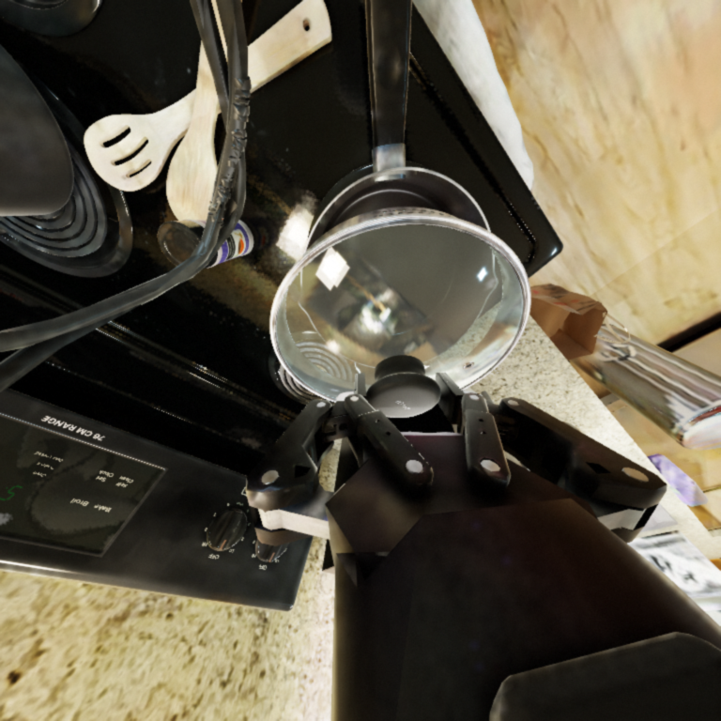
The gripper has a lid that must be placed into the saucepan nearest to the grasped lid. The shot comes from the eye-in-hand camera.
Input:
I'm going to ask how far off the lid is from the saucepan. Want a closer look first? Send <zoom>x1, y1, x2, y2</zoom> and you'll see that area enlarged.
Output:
<zoom>160, 50, 550, 440</zoom>
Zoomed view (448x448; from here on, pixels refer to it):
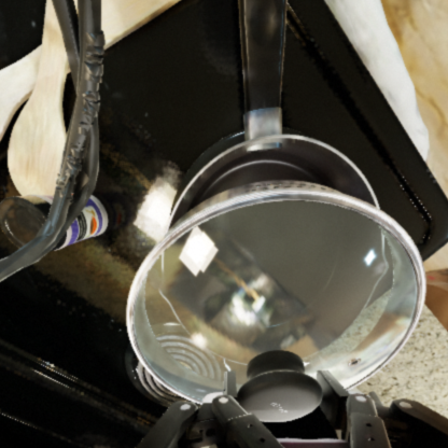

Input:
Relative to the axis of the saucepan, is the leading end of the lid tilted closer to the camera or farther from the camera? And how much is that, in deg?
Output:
closer, 14°

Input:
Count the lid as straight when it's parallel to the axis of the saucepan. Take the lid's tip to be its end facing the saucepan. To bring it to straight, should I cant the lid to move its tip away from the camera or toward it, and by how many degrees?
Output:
Tip away from the camera, 14°

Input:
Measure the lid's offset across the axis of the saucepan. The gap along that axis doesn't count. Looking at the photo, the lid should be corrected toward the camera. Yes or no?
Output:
Yes

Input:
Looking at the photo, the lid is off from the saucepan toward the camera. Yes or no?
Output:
No

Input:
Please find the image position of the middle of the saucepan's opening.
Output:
[269, 278]

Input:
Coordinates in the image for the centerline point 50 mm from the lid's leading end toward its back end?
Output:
[271, 365]

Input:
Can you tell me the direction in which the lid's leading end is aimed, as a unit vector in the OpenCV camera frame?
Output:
[-0.01, -0.76, 0.65]

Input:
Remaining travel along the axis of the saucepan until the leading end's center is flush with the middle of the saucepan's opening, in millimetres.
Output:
Can't tell exactly at this size: probably 28 to 54 mm. A closer look would help.

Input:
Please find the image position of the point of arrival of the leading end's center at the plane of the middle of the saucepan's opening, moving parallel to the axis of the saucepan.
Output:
[260, 298]
